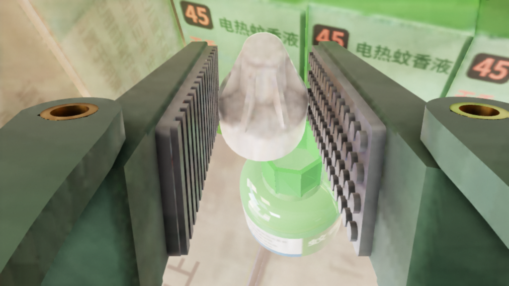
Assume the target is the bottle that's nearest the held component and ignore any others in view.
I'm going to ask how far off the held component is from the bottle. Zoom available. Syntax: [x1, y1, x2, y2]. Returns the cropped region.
[140, 0, 380, 240]
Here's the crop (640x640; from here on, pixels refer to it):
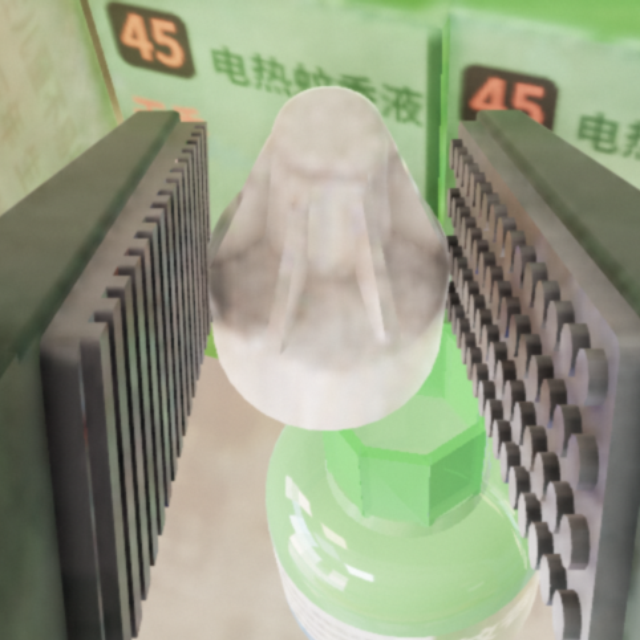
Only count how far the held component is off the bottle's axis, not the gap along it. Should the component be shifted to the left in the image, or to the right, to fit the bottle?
It should be shifted to the right.
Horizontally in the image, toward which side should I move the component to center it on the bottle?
The right.
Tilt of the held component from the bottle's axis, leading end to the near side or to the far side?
far side
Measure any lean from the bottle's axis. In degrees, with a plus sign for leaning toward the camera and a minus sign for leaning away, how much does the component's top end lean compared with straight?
+9°
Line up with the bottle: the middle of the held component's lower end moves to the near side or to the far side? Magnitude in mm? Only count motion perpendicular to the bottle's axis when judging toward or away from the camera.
near side, 6 mm
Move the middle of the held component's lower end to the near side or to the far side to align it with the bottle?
near side
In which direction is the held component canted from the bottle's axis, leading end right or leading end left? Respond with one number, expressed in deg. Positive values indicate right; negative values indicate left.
-4
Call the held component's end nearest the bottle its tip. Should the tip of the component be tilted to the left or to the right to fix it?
The tip should be tilted to the right.
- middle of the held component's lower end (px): [327, 326]
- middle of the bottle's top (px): [407, 389]
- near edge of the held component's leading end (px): [331, 431]
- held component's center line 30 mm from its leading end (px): [328, 184]
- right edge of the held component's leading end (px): [440, 321]
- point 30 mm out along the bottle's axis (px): [406, 225]
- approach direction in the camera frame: [0.08, 0.54, 0.84]
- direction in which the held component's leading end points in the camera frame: [0.01, 0.40, 0.92]
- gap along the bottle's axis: 5 mm
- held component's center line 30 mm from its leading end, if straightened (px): [307, 147]
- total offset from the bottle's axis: 11 mm
